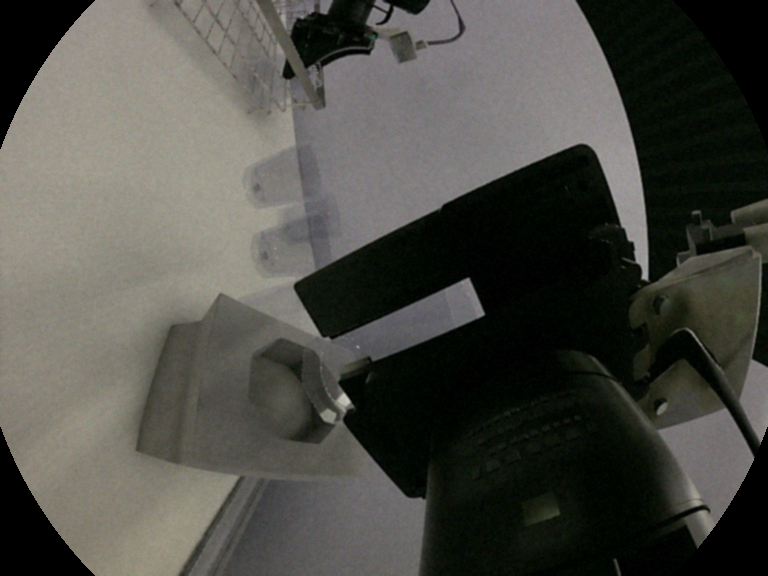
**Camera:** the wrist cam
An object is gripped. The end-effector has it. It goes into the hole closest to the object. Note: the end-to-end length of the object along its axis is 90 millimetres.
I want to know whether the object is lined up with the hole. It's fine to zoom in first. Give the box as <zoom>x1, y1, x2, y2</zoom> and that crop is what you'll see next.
<zoom>180, 260, 430, 510</zoom>
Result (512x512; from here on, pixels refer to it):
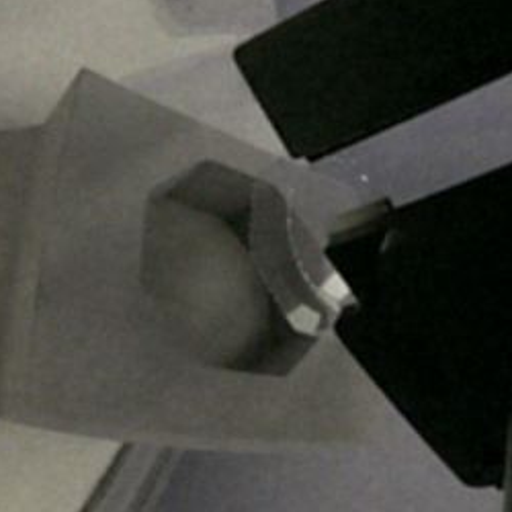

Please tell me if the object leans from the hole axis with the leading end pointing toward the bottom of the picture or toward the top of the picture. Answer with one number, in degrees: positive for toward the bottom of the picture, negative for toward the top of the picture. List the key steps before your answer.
Leading end at (322, 242)
10 mm back along its center line: (347, 235)
If it were straight, that would be at (344, 230)
The difference has a component of 5.9 px toward the bottom of the picture
At about 3.3 px/mm, that's 5.9 / 3.3 = 1.8 mm
Its back end leans asin(1.8 / 10) = 10° that way, so its leading end points toward the top of the picture
Answer: -10

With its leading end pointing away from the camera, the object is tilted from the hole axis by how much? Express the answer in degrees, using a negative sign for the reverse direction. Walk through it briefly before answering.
Leading end at (322, 242)
10 mm back along its center line: (347, 235)
If it were straight, that would be at (344, 230)
The difference has a component of 1.3 px further from the camera
At about 2.08 px/mm, that's 1.3 / 2.08 = 0.6 mm
Its back end leans asin(0.6 / 10) = 3° that way, so its leading end points nearer to the camera
Answer: -3

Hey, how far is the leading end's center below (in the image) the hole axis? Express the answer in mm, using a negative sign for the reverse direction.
5.8

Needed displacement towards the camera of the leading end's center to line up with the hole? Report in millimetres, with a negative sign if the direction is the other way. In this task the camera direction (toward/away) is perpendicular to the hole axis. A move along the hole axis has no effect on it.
13.7

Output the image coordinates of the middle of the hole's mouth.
(242, 265)

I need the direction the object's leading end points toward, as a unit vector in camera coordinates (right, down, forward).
[-0.84, 0.38, 0.37]

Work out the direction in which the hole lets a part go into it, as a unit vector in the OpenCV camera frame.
[-0.74, 0.54, 0.40]

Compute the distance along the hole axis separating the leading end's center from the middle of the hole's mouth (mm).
23.2
